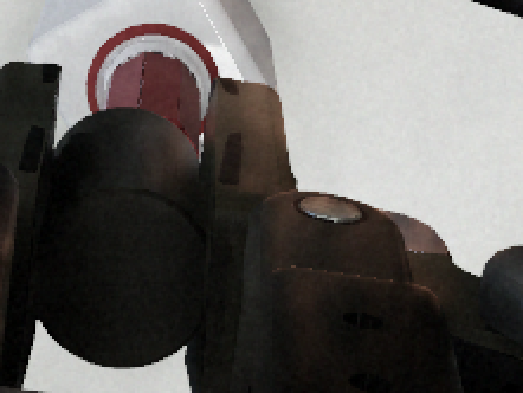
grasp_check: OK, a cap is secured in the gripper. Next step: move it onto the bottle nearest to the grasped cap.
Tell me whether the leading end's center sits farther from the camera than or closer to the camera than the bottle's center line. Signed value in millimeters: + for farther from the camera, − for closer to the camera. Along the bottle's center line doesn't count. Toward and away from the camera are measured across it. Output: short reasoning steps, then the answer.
Leading end at [124, 183], bottle at [146, 161]
Gap along the axis ≈ 18.9 mm
Pushed straight on, it lands at [131, 132]
Its miss has a component of 27.3 px closer to the camera
Scale that way ≈ 8.11 px/mm
Offset = 27.3 / 8.11 = 3.4 mm
Answer: -3.4

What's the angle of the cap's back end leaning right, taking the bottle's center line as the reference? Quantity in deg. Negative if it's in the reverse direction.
2

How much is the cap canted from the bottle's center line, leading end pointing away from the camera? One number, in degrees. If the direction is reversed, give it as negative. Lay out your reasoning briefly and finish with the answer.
Leading end at [124, 183]
30 mm back along its center line: [122, 264]
If it were straight, that would be at [110, 286]
The difference has a component of 22.9 px closer to the camera
At about 10.28 px/mm, that's 22.9 / 10.28 = 2.2 mm
Its back end leans asin(2.2 / 30) = 4° that way, so its leading end points farther from the camera
Answer: 4
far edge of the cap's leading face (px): [115, 258]
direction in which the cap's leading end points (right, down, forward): [0.03, -0.15, 0.99]
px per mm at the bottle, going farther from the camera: 8.1
